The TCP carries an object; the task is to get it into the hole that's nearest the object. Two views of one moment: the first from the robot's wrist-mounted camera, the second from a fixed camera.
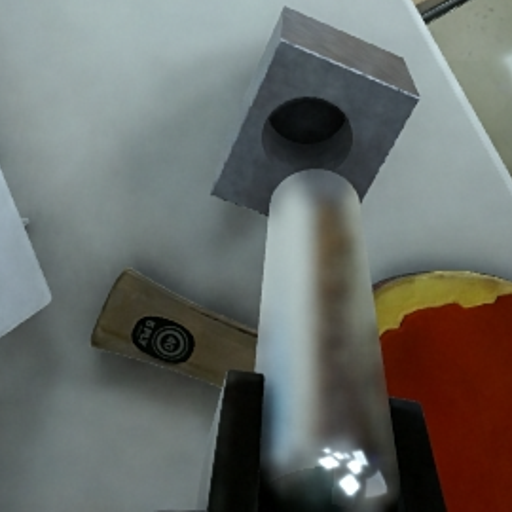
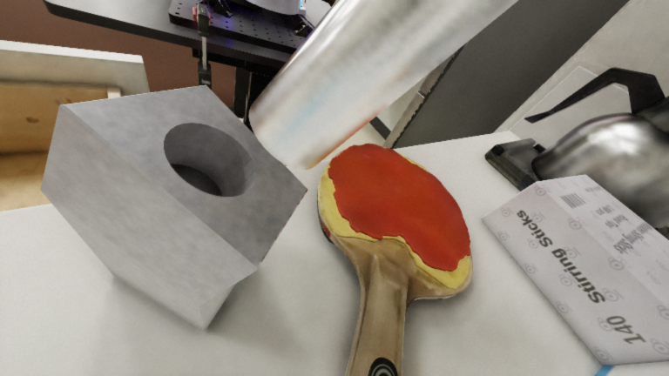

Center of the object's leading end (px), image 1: (314, 205)
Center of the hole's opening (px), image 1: (307, 138)
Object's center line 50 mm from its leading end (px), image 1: (318, 334)
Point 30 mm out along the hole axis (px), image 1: (307, 189)
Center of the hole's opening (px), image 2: (216, 158)
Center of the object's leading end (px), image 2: (283, 138)
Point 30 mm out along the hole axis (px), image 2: (271, 92)
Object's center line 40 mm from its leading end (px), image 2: (389, 34)
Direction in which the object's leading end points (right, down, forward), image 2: [-0.72, 0.51, 0.46]
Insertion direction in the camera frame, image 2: [-0.72, 0.52, 0.47]
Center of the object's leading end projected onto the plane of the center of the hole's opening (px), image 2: (250, 172)
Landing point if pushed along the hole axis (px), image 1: (314, 171)

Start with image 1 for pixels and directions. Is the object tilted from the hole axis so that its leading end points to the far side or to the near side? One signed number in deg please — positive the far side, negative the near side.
-1

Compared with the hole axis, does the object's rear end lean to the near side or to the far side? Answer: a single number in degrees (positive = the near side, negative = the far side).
-1

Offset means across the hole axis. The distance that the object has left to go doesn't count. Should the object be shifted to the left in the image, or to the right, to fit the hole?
It should be shifted to the left.

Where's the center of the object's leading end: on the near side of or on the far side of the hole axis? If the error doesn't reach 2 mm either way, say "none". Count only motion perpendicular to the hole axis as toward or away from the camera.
Far side

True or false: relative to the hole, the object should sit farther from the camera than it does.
False
